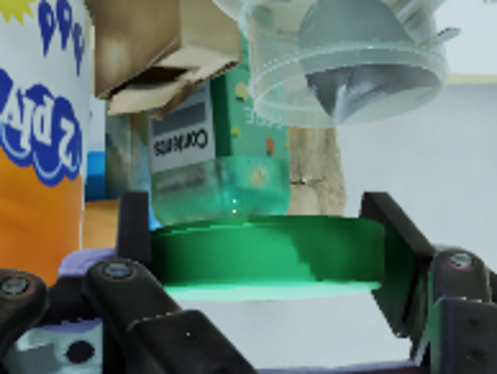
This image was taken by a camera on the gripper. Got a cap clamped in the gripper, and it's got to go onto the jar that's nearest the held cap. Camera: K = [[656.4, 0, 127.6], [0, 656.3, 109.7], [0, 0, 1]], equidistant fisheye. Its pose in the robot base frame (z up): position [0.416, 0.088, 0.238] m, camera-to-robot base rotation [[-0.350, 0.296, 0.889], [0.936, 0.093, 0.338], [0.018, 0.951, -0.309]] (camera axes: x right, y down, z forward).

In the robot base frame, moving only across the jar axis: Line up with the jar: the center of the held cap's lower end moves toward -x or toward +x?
-x
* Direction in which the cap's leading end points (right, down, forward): [0.02, -0.94, 0.34]
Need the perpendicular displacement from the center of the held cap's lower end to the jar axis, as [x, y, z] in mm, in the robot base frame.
[-10.8, 23.5, 0.0]
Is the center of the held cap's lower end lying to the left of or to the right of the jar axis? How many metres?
Left, 0.0253 m
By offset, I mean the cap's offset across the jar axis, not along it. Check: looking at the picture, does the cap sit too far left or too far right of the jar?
Too far left
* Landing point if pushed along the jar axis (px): (254, 103)
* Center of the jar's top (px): (350, 99)
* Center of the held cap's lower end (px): (263, 237)
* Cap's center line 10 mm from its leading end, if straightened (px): (265, 278)
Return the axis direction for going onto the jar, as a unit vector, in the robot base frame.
[0.00, 0.00, -1.00]
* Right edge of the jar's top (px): (446, 89)
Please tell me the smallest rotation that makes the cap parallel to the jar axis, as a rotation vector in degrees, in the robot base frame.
[-2, 1, 0]
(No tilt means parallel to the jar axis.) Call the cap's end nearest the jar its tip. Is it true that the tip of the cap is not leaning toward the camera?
Yes
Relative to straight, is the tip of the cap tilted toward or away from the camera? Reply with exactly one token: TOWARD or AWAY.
AWAY
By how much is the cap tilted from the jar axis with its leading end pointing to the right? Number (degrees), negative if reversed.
1
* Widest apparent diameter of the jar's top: 194 px
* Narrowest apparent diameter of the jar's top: 61 px
